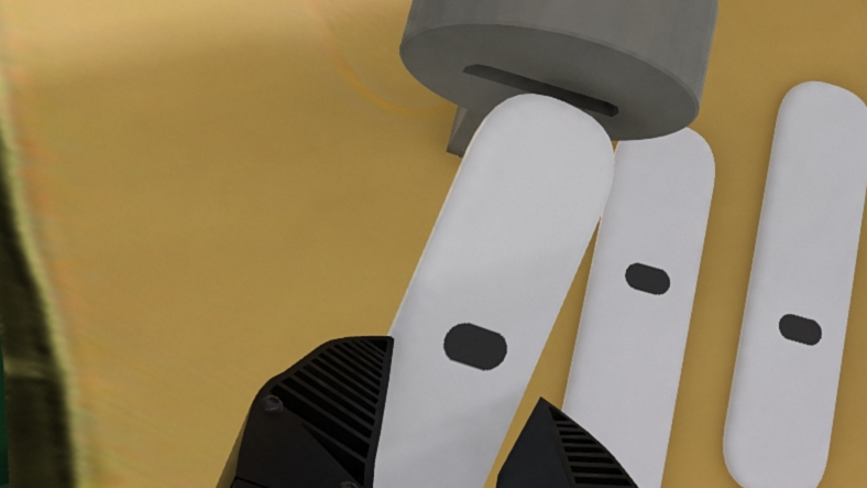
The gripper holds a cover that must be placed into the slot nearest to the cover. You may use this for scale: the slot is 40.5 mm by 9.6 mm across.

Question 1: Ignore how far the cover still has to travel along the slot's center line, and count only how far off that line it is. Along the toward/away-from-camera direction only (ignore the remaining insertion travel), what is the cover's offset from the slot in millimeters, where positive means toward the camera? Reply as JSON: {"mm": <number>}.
{"mm": 15.5}
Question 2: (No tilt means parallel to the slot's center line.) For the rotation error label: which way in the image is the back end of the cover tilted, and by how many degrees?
Left, 10°
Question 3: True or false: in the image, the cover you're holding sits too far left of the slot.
False
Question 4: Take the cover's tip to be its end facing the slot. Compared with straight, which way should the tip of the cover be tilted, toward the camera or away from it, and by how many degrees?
Away from the camera, 12°
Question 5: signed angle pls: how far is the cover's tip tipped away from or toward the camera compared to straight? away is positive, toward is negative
-12°
